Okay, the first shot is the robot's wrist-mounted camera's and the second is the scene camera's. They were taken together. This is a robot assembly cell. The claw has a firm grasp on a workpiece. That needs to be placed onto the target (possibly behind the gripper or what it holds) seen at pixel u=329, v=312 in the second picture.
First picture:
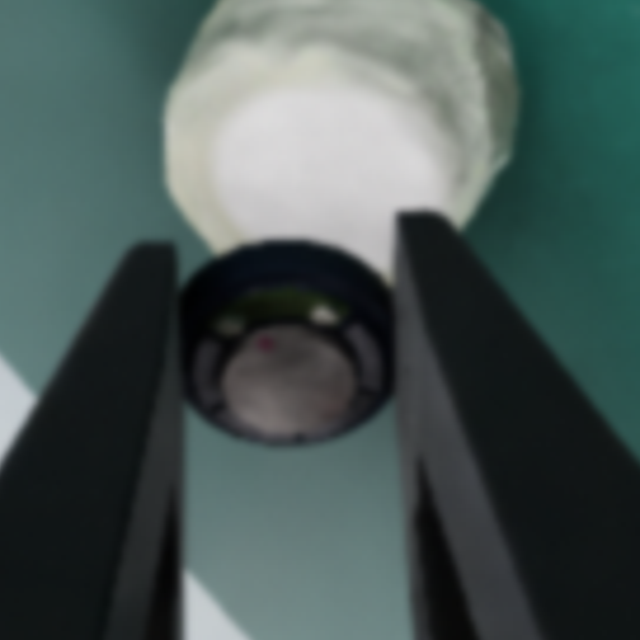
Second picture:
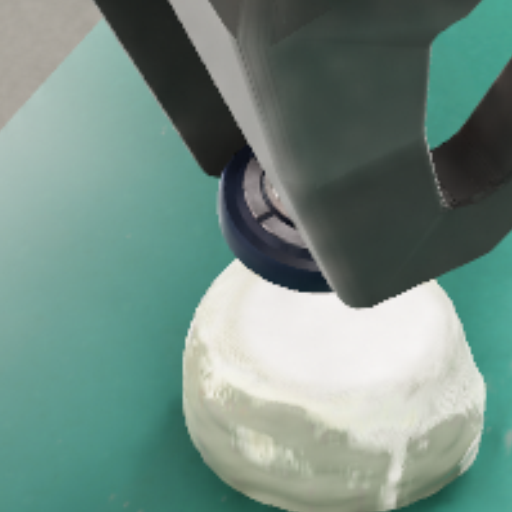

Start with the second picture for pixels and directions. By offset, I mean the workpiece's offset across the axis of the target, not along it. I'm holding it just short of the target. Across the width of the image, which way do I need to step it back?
To the right.
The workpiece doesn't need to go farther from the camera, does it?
Yes, it does.
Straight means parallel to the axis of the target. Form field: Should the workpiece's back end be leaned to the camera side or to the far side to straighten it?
The back end should be leaned 11.6° to the far side.
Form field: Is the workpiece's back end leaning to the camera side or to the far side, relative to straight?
The back end leans 11.6° to the camera side.
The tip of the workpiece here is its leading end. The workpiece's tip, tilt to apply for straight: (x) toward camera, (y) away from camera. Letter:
x
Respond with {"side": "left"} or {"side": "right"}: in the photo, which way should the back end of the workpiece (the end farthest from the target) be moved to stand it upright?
{"side": "left"}
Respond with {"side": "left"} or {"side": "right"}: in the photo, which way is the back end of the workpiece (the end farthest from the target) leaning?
{"side": "right"}
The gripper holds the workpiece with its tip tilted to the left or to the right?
The tip is tilted to the left.
